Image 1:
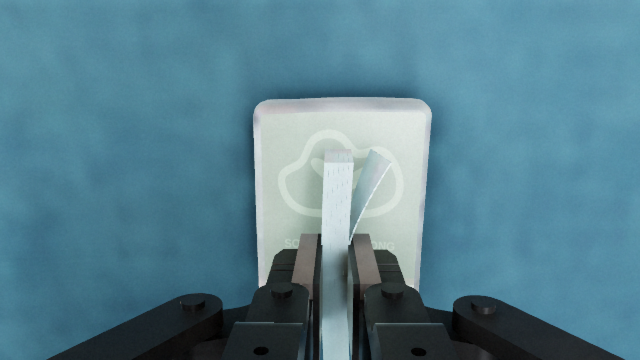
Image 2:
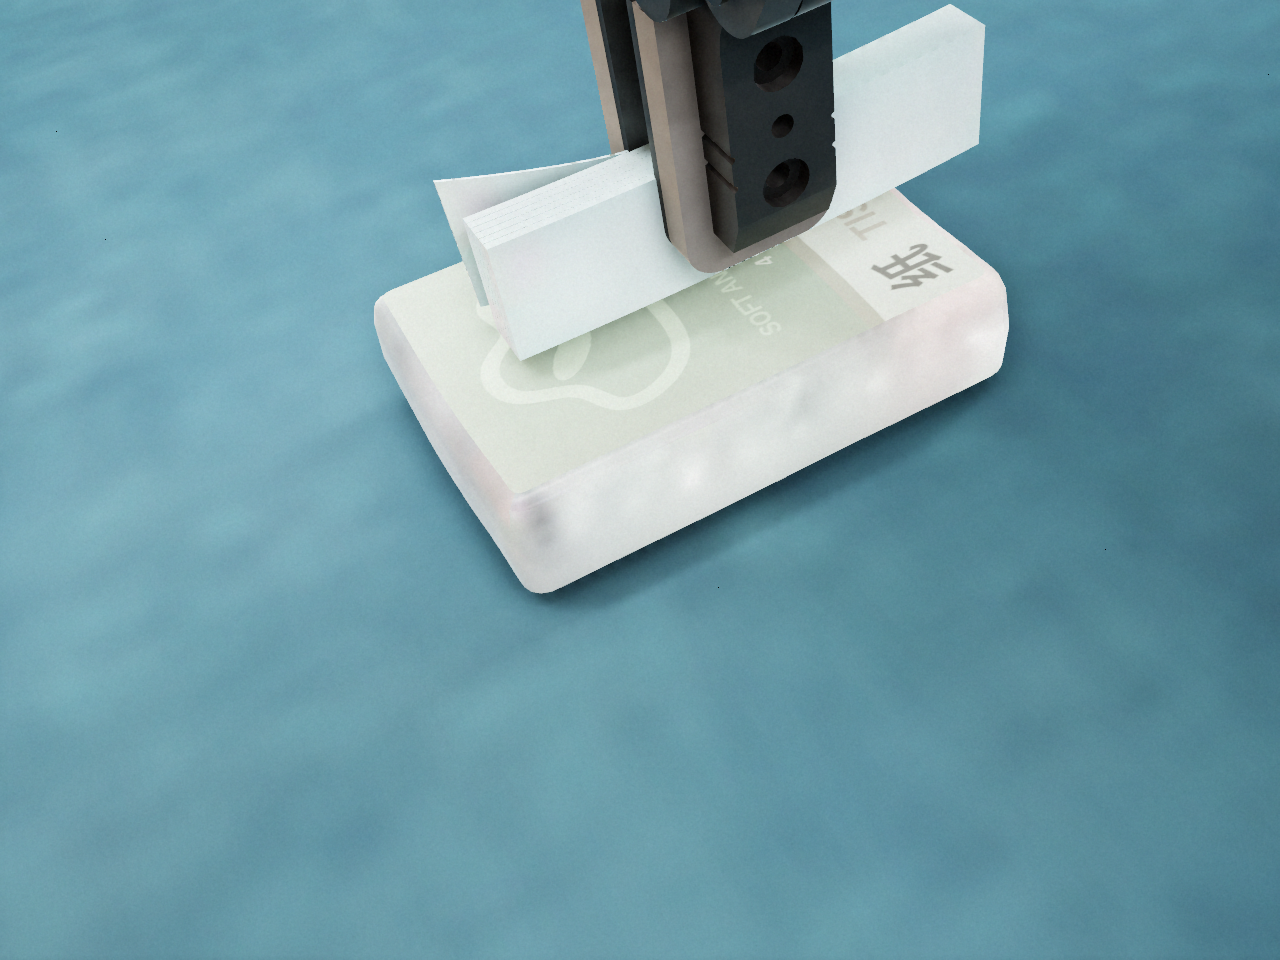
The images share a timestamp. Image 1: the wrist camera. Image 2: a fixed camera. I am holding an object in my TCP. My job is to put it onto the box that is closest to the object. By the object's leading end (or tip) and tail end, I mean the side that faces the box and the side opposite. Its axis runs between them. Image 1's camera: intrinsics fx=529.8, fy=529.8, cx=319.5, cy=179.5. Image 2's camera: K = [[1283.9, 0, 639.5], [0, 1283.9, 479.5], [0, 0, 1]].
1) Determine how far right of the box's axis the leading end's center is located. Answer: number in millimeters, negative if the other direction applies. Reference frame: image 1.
-1.7

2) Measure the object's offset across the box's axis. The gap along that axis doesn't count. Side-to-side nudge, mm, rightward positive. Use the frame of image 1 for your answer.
1.7 mm

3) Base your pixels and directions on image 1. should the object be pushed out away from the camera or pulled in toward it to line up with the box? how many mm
pulled in toward the camera, 11.0 mm

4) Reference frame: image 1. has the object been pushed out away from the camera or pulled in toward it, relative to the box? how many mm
pushed out away from the camera, 11.0 mm

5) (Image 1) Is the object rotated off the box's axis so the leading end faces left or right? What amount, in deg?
right, 1°

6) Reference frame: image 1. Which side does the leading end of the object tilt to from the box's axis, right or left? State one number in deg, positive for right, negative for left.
1

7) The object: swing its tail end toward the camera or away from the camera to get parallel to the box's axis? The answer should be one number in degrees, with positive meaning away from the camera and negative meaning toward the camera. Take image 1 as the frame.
1
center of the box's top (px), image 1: (341, 227)
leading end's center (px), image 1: (341, 264)
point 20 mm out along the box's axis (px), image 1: (345, 253)
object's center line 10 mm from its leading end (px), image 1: (342, 277)
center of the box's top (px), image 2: (674, 279)
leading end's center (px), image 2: (740, 230)
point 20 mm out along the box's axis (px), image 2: (654, 157)
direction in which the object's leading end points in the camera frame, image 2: [0.15, 0.66, 0.74]
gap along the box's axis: 3.4 mm
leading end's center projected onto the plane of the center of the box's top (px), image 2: (742, 249)
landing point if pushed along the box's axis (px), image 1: (341, 259)
